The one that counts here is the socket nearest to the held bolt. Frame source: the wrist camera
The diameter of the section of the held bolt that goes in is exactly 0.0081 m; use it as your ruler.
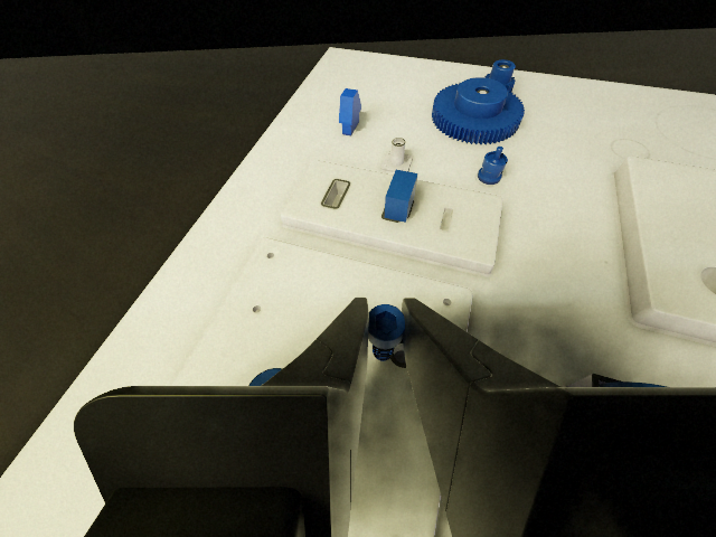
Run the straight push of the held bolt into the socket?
Not yet. Shift the held bolt 0.0085 m right and 0.0051 m to the far side. Then slide it straight in.
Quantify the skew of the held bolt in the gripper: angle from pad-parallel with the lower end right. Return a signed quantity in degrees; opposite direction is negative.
+3
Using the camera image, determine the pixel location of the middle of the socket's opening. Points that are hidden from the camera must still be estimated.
[404, 352]
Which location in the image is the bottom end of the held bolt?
[382, 350]
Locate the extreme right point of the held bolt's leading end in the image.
[393, 352]
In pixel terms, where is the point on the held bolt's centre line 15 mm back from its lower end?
[384, 336]
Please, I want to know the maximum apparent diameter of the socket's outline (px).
22
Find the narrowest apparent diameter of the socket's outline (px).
20
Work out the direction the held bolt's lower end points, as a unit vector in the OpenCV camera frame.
[0.03, 0.53, 0.85]
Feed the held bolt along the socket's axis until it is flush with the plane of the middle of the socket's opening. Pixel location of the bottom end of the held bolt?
[381, 360]
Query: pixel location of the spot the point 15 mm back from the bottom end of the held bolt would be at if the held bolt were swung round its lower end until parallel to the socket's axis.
[384, 336]
